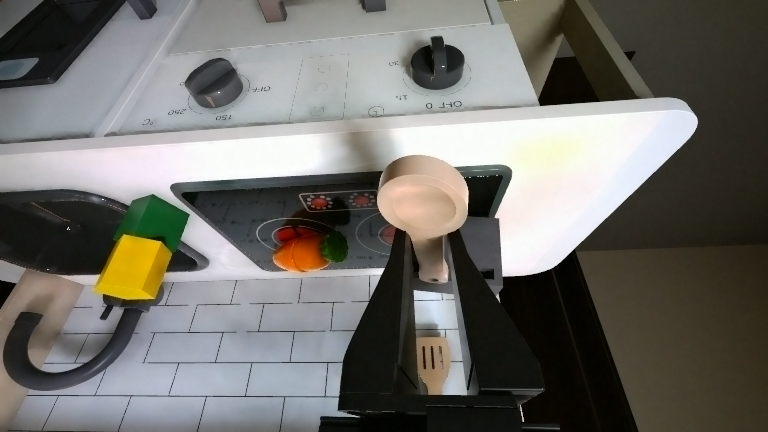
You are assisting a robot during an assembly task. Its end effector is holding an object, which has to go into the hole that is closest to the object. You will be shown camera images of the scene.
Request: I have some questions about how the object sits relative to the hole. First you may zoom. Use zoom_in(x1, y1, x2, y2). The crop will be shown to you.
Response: zoom_in(380, 220, 480, 320)
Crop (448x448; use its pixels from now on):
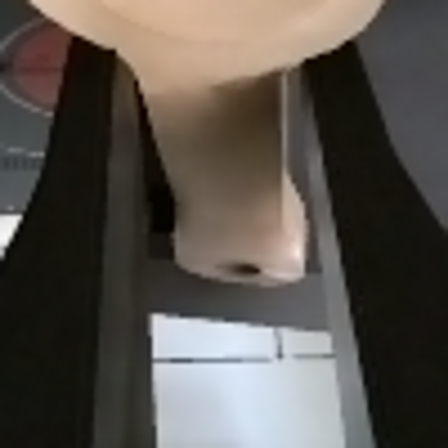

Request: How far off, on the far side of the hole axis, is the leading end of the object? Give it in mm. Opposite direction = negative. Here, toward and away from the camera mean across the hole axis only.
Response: -11.4

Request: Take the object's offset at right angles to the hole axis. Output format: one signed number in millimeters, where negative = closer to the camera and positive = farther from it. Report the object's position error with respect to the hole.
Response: -11.4

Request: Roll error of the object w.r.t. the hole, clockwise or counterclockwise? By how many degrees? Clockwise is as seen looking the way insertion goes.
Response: 1° clockwise

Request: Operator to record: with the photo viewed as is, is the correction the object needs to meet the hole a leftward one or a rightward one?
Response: Leftward

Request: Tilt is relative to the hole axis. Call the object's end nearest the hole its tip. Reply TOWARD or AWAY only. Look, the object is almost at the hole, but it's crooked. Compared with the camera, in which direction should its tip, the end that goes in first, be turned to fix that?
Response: TOWARD

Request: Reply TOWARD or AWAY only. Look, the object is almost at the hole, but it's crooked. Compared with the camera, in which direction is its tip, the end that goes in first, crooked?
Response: AWAY
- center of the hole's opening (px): (206, 213)
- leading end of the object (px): (243, 259)
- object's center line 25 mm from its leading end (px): (238, 219)
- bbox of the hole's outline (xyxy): [144, 184, 268, 243]
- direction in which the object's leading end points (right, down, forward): [0.18, 0.43, 0.89]
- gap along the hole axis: 10.0 mm
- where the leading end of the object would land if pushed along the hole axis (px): (240, 279)
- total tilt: 7°
